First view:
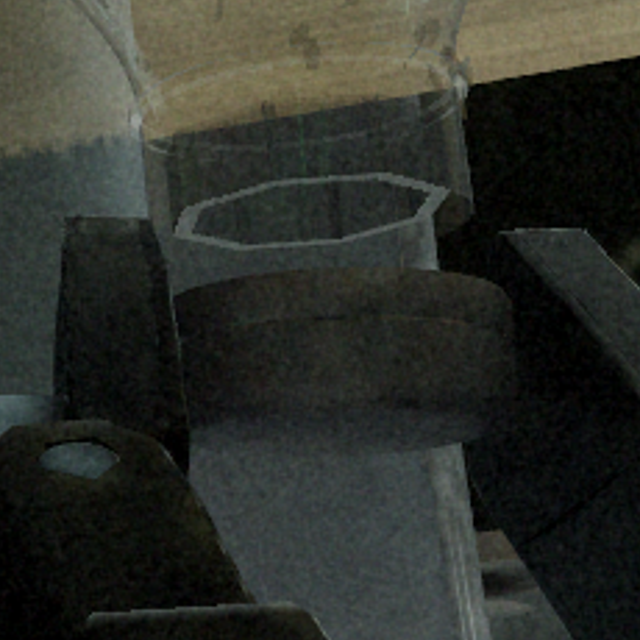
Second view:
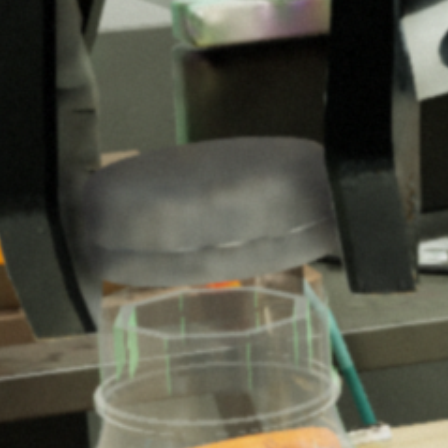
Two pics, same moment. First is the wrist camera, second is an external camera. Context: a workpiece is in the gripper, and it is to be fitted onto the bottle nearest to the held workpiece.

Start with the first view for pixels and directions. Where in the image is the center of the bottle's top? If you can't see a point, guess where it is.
(309, 213)
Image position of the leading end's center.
(331, 306)
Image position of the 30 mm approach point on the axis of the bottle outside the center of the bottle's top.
(358, 621)
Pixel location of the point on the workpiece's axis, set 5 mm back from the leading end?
(334, 372)
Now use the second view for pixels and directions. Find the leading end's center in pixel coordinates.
(218, 252)
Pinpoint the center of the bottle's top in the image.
(212, 311)
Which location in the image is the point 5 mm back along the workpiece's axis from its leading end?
(212, 204)
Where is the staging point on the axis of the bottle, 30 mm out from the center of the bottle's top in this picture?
(194, 24)
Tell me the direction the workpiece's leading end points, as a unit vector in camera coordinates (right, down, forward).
[0.13, 0.99, 0.10]
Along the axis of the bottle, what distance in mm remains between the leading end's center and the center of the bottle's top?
6.7 mm
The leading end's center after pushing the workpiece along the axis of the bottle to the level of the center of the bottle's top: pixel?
(222, 316)
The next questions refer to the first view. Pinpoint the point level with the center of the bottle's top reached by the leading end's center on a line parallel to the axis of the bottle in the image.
(320, 220)
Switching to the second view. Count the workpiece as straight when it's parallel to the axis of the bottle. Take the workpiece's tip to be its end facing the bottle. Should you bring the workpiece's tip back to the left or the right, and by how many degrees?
The left, 4°
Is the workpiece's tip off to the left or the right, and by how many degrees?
The right, 4°
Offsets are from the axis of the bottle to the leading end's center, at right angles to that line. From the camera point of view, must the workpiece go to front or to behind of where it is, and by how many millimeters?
To behind, 2.2 mm
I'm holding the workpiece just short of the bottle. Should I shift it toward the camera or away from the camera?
I should shift it away from the camera.
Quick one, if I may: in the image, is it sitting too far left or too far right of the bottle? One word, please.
right
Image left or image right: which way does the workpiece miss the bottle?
Image right
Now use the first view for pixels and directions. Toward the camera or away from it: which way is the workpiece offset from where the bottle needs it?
Away
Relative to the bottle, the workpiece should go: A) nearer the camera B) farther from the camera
A
